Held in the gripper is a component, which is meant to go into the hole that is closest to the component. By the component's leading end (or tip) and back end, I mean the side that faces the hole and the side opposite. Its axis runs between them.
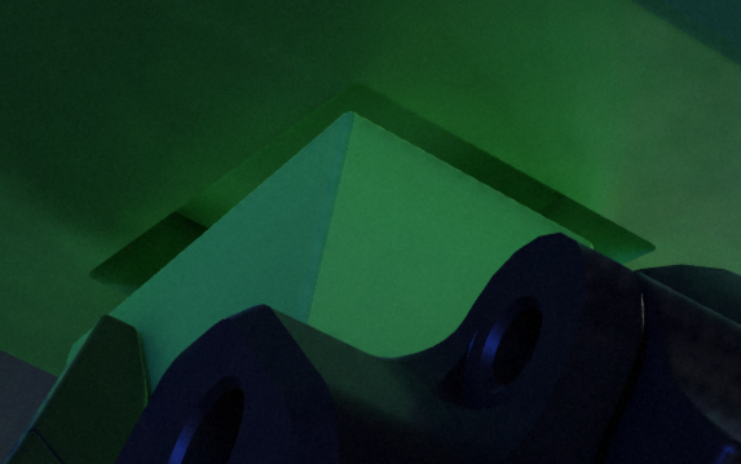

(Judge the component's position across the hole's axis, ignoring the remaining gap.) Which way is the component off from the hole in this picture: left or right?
left
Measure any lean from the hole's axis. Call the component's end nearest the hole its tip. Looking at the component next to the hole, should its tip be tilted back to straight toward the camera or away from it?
Its tip should be tilted back toward the camera.
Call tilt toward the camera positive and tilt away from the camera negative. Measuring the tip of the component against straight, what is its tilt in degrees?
-8°
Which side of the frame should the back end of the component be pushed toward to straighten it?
Left
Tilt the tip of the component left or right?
Right
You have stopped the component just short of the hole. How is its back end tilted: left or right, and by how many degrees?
Right, 4°
